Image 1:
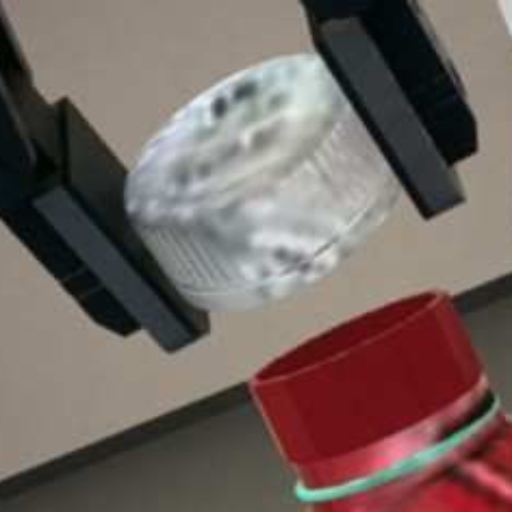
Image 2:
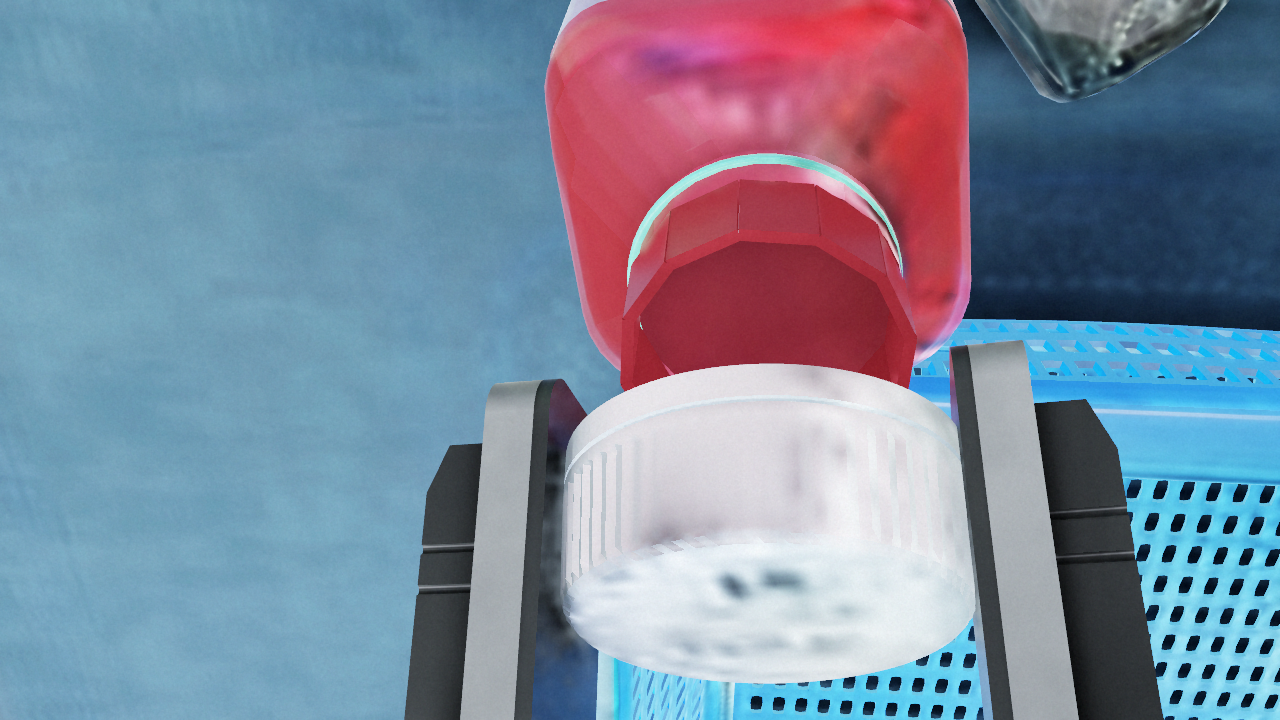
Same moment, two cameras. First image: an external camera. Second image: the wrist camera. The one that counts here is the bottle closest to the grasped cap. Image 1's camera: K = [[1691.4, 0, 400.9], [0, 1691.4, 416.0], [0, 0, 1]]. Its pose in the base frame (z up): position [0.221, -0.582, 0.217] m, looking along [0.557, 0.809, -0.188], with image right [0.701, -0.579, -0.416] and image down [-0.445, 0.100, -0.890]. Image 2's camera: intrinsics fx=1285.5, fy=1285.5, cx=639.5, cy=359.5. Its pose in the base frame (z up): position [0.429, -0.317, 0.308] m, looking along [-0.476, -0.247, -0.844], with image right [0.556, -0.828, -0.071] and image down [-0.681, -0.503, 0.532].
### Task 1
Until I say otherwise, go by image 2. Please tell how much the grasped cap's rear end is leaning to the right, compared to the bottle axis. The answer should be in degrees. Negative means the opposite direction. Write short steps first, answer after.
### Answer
Leading end at (762, 466)
10 mm back along its center line: (765, 557)
If it were straight, that would be at (763, 529)
The difference has a component of 0.8 px to the right
At about 10.43 px/mm, that's 0.8 / 10.43 = 0.1 mm
Its rear end leans asin(0.1 / 10) = 1° that way, so its leading end points to the left
Answer: 1

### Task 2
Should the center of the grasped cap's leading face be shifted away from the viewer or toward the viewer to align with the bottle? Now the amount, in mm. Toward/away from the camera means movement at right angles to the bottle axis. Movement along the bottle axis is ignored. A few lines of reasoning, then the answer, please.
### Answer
Image 2: leading end at (762, 466), bottle at (765, 362)
Image 1: leading end at (287, 218), bottle at (345, 336)
Let g be the gap along the axis, d the offset away from image 2's camera, and s the offset to the right in image 2
s ≈ -0.5 mm
In image 2 it looks 10.5 mm out along the axis: 0.53 g + 0.85 d = 10.5
In image 1 it looks 20.0 mm out along the axis: 0.99 g - 0.13 d - 0.04 s = 20.0
Solving: g = 20.2 mm, d = -0.2 mm
Answer: 0.2 mm away

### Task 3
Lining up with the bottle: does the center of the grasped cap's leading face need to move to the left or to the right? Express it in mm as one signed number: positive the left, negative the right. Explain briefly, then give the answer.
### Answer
Leading end at (762, 466), bottle at (765, 362)
Gap along the axis ≈ 20.2 mm
Pushed straight on, it lands at (761, 360)
Its miss has a component of 4.5 px to the left
Scale that way ≈ 8.75 px/mm
Offset = 4.5 / 8.75 = 0.5 mm
Answer: -0.5

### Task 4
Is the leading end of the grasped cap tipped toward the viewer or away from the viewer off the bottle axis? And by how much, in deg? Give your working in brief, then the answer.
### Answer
If it were straight, the grasped cap would be seen about 37° from end-on
It's seen about 63° from end-on
Its rear end leans 63 - 37 = 26° away from the viewer, so its leading end points toward the viewer
Answer: 26° toward
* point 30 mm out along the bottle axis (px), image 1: (262, 158)
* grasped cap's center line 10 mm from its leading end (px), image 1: (254, 169)
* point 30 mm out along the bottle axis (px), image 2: (769, 530)
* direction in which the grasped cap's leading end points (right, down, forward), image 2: [0.03, -0.85, 0.52]
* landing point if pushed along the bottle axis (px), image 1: (343, 337)
